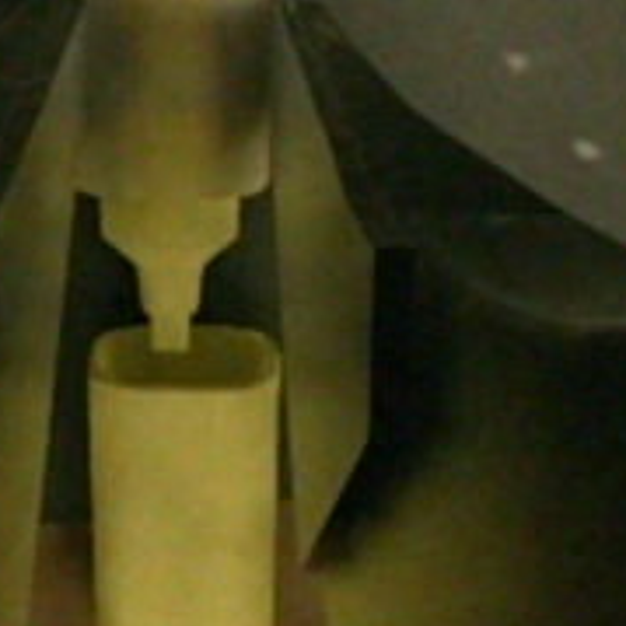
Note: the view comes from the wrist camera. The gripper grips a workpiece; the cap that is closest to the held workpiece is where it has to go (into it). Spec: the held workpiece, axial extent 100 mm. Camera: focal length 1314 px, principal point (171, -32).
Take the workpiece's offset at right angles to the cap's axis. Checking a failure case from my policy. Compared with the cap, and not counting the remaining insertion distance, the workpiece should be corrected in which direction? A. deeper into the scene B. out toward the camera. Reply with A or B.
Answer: A
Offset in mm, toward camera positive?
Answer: 2 mm
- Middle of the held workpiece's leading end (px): (169, 348)
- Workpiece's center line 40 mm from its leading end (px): (169, 37)
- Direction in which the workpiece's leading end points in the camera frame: [0.00, 0.98, 0.22]
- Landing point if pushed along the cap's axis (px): (169, 364)
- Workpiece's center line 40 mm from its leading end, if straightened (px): (167, 40)
